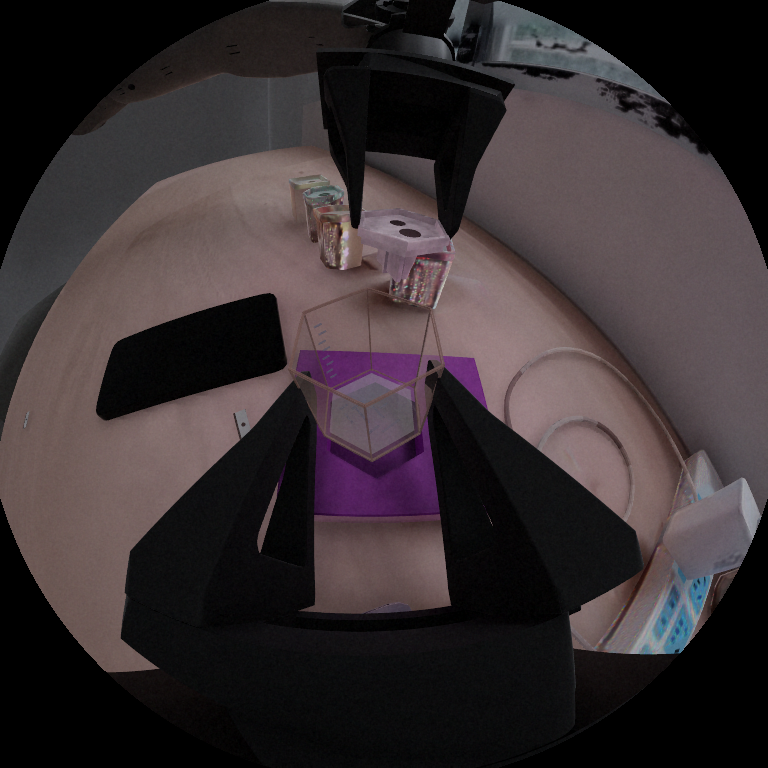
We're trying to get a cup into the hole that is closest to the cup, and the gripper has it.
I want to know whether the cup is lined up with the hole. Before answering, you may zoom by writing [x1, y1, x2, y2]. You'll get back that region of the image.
[230, 230, 490, 490]
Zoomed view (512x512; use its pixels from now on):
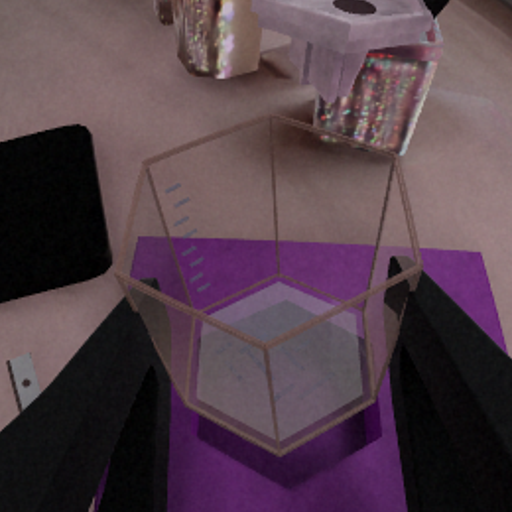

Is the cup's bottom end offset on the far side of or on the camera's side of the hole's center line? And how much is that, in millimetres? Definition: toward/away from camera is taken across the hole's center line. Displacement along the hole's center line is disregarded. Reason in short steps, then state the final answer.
Leading end at (279, 357), hole at (286, 386)
Gap along the axis ≈ 6.4 mm
Pushed straight in, it lands at (277, 372)
Its miss has a component of 13.3 px away from the camera
Scale that way ≈ 4.09 px/mm
Offset = 13.3 / 4.09 = 3.3 mm
Answer: Far side, 3.3 mm

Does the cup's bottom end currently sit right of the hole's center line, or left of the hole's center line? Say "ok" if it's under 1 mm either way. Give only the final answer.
Left

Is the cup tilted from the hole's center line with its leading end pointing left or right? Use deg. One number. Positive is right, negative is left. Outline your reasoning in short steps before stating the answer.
Leading end at (279, 357)
30 mm back along its center line: (272, 265)
If it were straight, that would be at (290, 267)
The difference has a component of 18.6 px left
At about 6.14 px/mm, that's 18.6 / 6.14 = 3.0 mm
Its upper end leans asin(3.0 / 30) = 6° that way, so its leading end points right
Answer: 6
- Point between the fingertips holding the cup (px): (272, 292)
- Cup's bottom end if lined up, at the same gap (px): (289, 373)
